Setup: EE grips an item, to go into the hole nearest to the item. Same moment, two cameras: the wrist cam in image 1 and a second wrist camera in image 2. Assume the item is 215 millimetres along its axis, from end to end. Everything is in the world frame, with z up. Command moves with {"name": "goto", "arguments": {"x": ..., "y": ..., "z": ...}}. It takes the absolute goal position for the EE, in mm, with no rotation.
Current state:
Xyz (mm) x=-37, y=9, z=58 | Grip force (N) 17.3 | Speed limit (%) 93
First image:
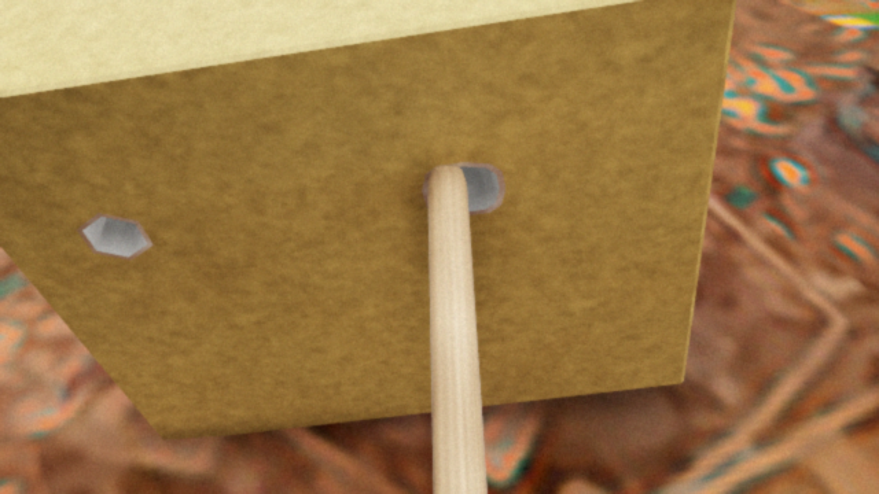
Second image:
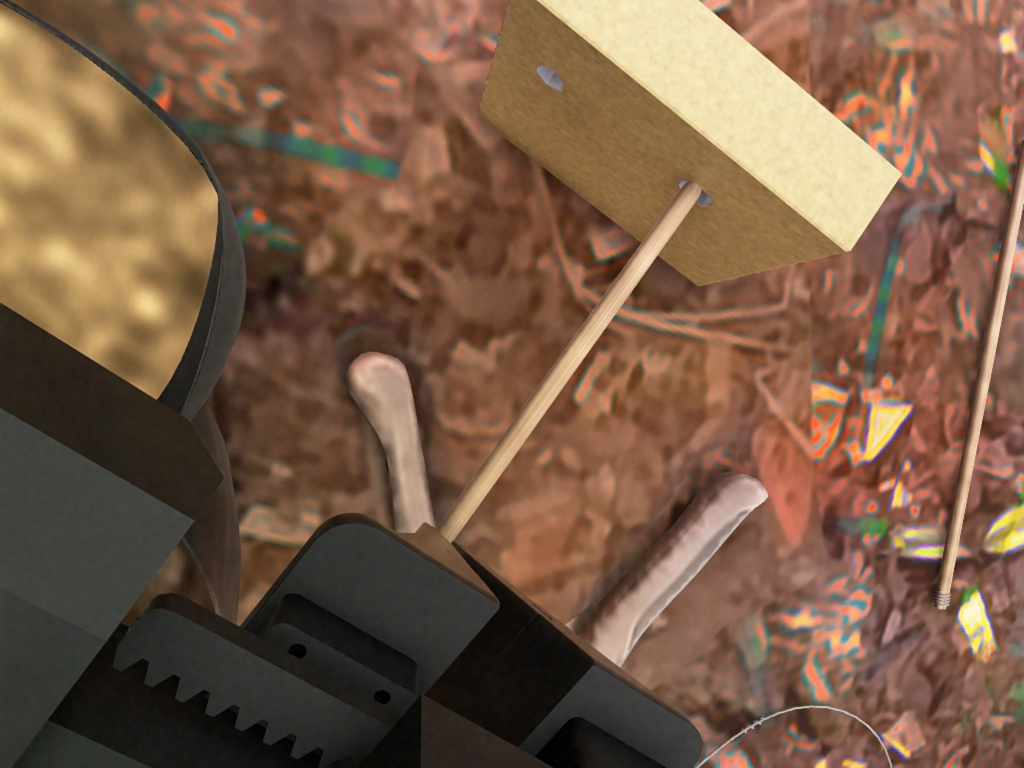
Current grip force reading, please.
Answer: 17.3 N
